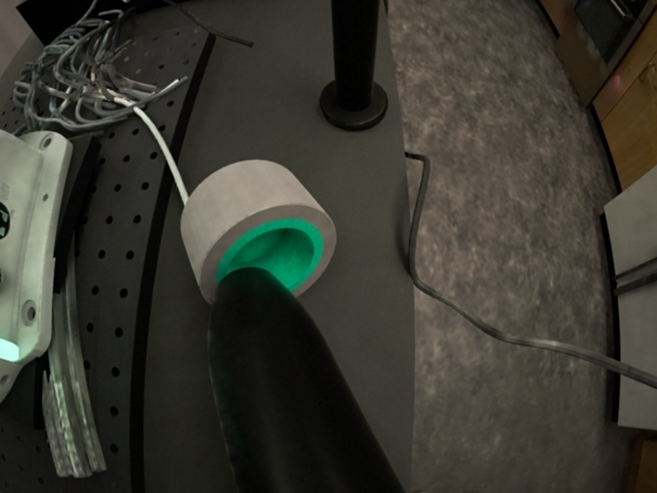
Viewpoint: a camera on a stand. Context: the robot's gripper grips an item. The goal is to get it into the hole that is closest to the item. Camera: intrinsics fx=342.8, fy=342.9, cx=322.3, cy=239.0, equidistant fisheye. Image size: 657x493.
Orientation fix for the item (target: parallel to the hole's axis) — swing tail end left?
No
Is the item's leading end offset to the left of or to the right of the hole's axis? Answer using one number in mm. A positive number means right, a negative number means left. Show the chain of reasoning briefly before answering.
Leading end at x=246, y=289, hole at x=272, y=266
Gap along the axis ≈ 4.0 mm
Pushed straight in, it lands at x=242, y=282
Its miss has a component of 33.8 px left
Scale that way ≈ 2.52 px/mm
Offset = 33.8 / 2.52 = 13.4 mm
Answer: -13.4
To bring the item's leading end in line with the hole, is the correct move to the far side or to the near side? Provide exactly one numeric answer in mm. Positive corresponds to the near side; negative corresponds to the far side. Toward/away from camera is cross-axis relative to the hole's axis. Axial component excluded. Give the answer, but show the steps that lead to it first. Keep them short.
Leading end at x=246, y=289, hole at x=272, y=266
Gap along the axis ≈ 4.0 mm
Pushed straight in, it lands at x=242, y=282
Its miss has a component of 0.7 px to the far side
Scale that way ≈ 1.58 px/mm
Offset = 0.7 / 1.58 = 0.4 mm
Answer: 0.4
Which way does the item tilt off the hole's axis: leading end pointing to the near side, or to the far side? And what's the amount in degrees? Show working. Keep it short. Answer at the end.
If it were straight, the item would be seen about 53° from end-on
It's seen about 44° from end-on
Its tail end leans 53 - 44 = 9° to the near side, so its leading end points to the far side
Answer: Far side, 9°
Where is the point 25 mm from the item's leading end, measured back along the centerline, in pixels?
x=261, y=339
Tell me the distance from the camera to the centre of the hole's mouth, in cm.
13.6 cm
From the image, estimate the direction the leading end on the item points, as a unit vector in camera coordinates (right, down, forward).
[-0.36, -0.56, 0.75]
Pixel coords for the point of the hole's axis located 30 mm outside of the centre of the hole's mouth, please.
x=307, y=324
